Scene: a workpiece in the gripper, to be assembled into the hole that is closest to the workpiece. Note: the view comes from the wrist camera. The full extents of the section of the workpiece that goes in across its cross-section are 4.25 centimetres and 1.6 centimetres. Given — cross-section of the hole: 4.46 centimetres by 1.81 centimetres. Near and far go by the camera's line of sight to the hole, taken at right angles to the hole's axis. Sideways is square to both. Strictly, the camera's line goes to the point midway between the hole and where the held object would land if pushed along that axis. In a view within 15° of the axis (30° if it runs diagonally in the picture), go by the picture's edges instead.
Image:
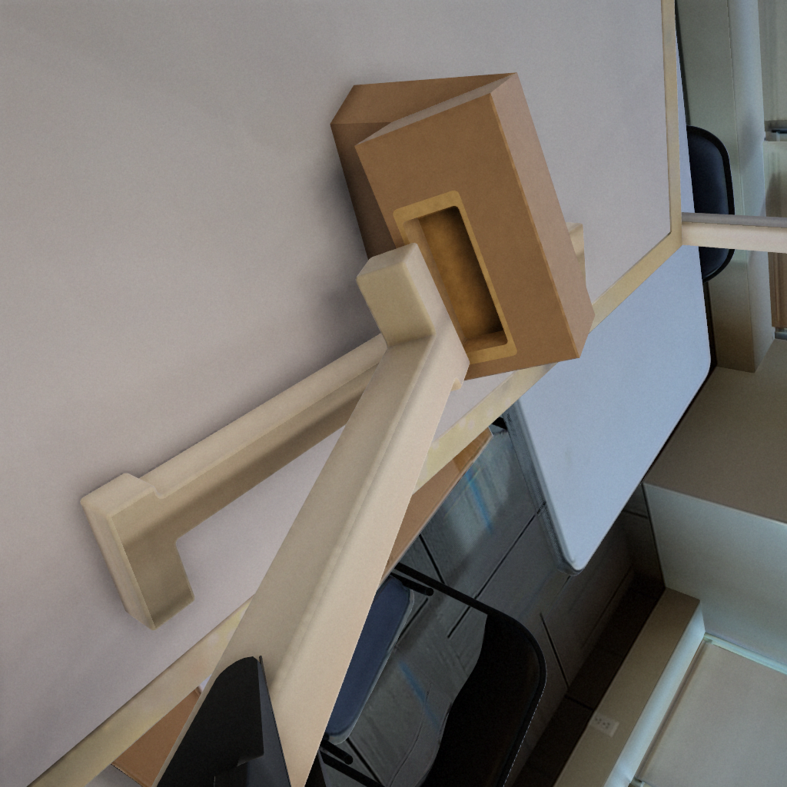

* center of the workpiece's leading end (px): (421, 311)
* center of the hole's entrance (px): (456, 284)
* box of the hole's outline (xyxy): [401, 204, 508, 355]
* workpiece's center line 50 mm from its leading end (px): (376, 399)
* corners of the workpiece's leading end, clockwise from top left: (369, 256), (416, 239), (471, 362), (425, 375)
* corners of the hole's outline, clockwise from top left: (401, 222), (457, 204), (508, 343), (455, 355)
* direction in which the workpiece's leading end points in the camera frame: [0.25, -0.53, 0.81]
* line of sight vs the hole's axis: 29 deg
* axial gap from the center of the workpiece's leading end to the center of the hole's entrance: 3 mm
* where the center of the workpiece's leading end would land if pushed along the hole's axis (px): (424, 306)
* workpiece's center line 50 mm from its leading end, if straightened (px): (356, 393)

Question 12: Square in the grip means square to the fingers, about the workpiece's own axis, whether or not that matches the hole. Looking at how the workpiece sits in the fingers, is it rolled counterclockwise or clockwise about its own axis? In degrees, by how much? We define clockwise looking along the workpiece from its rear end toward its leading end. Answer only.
clockwise, 1 deg

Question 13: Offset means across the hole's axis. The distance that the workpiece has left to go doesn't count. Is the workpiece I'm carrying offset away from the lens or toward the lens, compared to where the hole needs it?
It's offset away from the lens.

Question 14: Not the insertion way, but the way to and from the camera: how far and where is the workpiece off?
13 mm too far from the camera

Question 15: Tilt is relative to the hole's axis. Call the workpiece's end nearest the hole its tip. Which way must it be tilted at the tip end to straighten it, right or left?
right

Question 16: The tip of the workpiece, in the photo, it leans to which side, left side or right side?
left

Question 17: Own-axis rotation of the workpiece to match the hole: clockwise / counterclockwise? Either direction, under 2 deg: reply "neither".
neither
